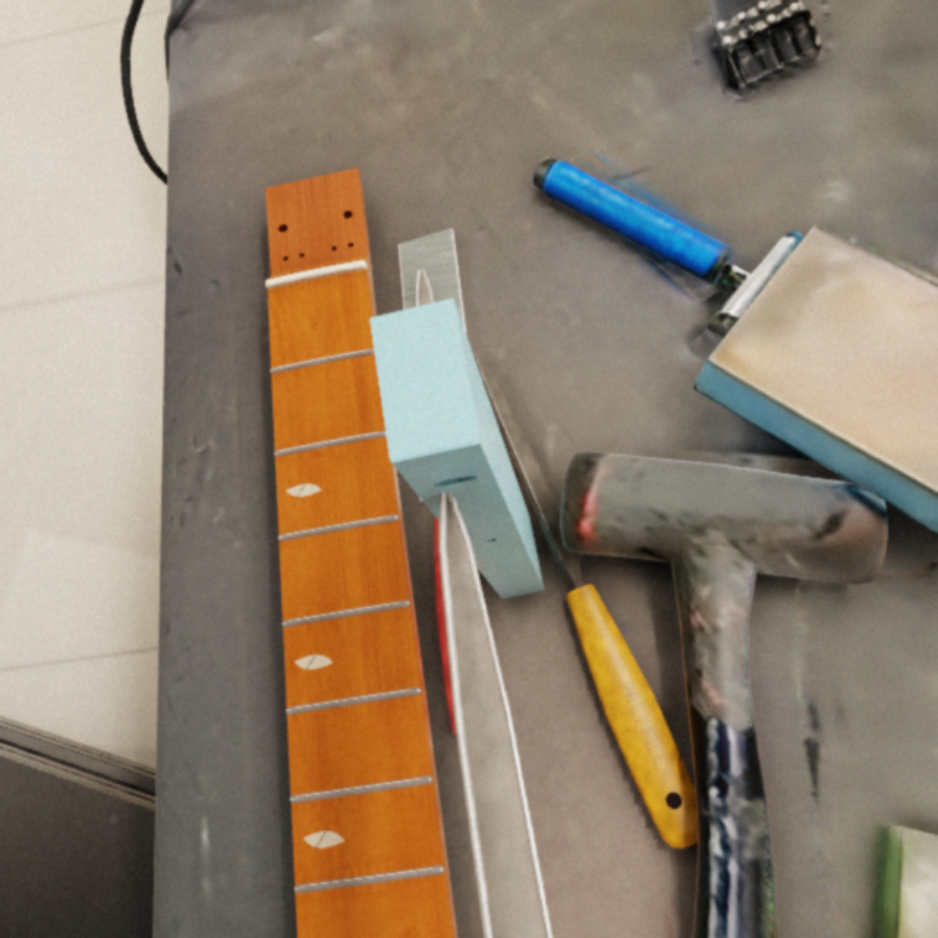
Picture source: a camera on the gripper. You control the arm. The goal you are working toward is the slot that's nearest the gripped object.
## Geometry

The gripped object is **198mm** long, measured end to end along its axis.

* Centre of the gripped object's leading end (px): [446, 493]
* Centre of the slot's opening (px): [454, 480]
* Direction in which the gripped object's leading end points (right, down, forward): [-0.16, -0.89, 0.43]
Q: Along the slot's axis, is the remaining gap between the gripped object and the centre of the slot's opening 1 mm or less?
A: Yes
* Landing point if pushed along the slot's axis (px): [445, 490]
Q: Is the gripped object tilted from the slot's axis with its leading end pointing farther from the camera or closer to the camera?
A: Farther
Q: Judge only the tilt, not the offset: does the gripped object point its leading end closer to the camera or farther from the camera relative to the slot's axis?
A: Farther
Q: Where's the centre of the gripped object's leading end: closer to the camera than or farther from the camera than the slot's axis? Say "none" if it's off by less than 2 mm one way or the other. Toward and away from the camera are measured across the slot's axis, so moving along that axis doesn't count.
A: Farther
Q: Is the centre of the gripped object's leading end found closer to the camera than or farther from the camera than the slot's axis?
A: Farther
